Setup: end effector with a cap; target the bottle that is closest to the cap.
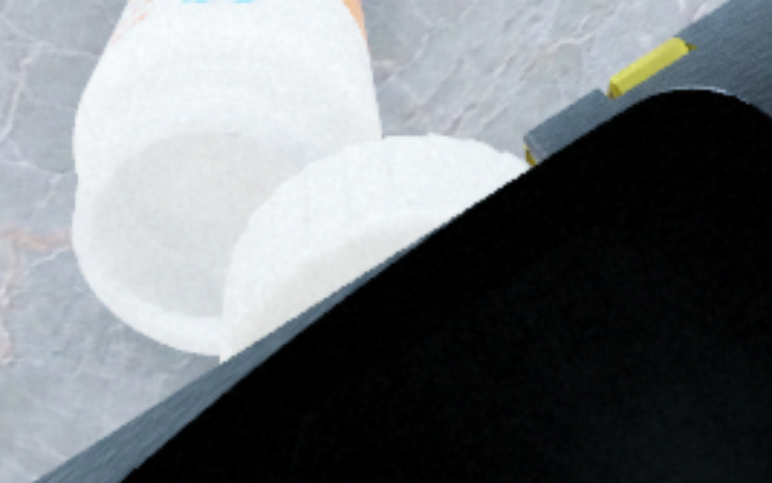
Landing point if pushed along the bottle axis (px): (398, 238)
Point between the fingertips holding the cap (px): (436, 339)
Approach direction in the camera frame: [-0.09, -0.58, 0.81]
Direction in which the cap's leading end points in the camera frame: [-0.10, -0.58, 0.81]
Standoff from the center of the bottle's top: 13 mm
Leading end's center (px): (409, 298)
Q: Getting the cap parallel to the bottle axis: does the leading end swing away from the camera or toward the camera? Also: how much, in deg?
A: 0 degrees
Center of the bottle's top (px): (220, 247)
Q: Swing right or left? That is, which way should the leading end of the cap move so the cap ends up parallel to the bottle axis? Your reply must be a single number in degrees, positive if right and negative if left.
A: 1
